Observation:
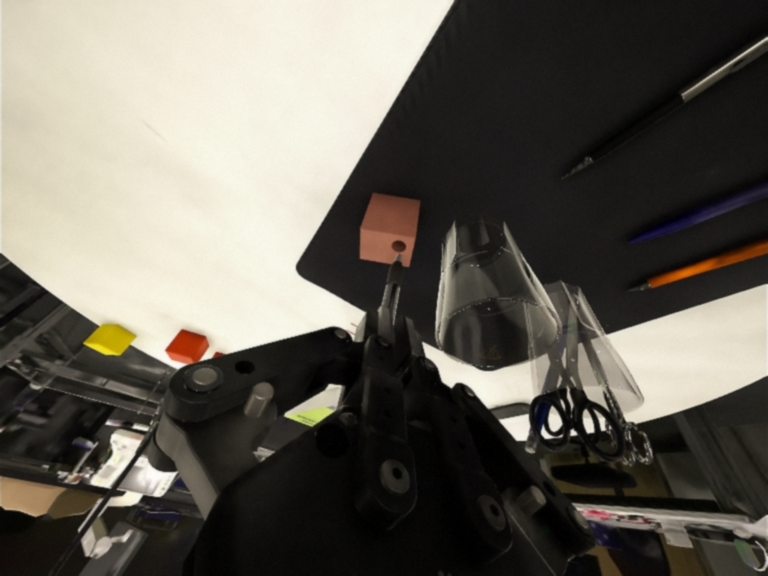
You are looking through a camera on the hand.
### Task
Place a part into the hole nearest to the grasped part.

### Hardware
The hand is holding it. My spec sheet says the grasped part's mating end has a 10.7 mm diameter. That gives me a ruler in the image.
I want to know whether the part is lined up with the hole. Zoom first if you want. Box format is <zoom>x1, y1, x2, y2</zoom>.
<zoom>360, 210, 460, 310</zoom>
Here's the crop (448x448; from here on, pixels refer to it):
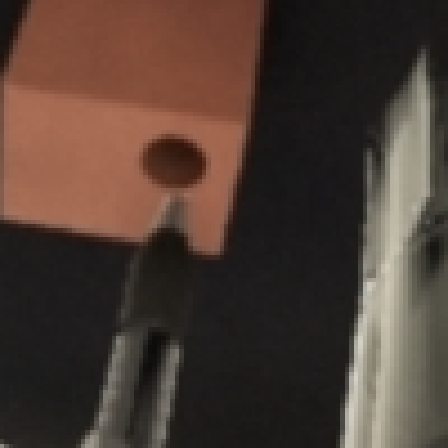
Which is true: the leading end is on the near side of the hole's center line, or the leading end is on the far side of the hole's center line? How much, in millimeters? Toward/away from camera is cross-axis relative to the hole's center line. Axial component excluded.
far side, 3.7 mm
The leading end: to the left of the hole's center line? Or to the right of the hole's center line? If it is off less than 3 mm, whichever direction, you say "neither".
neither
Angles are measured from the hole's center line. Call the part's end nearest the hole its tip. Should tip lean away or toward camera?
toward
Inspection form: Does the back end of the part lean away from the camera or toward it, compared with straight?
The back end leans 5.4° toward the camera.
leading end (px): [177, 199]
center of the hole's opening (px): [173, 163]
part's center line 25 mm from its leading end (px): [159, 288]
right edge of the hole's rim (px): [206, 168]
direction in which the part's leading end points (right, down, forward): [0.16, -0.68, 0.72]
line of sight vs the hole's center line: 39.9°
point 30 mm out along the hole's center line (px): [151, 279]
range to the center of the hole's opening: 21.6 cm
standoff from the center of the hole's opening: 5.4 mm
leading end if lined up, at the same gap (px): [170, 182]
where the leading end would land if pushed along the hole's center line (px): [181, 180]
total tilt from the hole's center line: 5.5°
